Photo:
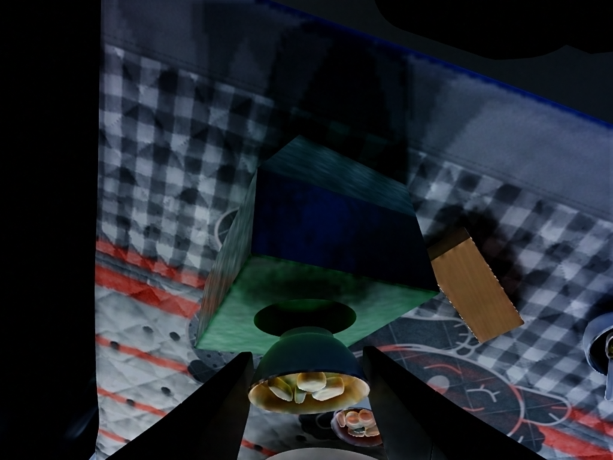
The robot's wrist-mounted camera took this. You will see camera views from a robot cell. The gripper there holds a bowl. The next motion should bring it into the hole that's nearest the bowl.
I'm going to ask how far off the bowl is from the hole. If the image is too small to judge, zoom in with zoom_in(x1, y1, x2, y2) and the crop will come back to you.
zoom_in(190, 250, 370, 430)
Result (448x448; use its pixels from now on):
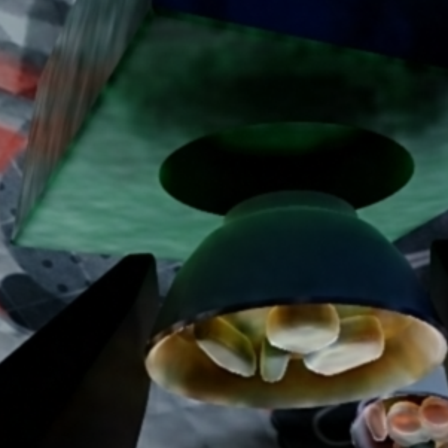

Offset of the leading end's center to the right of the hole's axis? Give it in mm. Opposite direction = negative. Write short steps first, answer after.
Leading end at (290, 223), hole at (287, 177)
Gap along the axis ≈ 7.3 mm
Pushed straight in, it lands at (288, 178)
Its miss has a component of 1.6 px to the right
Scale that way ≈ 6.21 px/mm
Offset = 1.6 / 6.21 = 0.3 mm
Answer: 0.3

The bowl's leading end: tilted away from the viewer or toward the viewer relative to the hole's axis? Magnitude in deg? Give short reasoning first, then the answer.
Leading end at (290, 223)
20 mm back along its center line: (297, 360)
If it were straight, that would be at (295, 366)
The difference has a component of 3.7 px toward the viewer
At about 1.39 px/mm, that's 3.7 / 1.39 = 2.7 mm
Its rear end leans asin(2.7 / 20) = 8° that way, so its leading end points away from the viewer
Answer: away, 8°

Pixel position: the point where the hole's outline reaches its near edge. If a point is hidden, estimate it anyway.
(284, 122)

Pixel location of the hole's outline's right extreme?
(413, 172)

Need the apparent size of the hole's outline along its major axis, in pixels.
256 px

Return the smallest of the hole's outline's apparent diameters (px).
97 px

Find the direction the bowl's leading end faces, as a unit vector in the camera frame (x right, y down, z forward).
[-0.05, -0.71, 0.70]

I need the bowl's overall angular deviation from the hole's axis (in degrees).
8°

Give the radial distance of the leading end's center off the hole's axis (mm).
0.6 mm
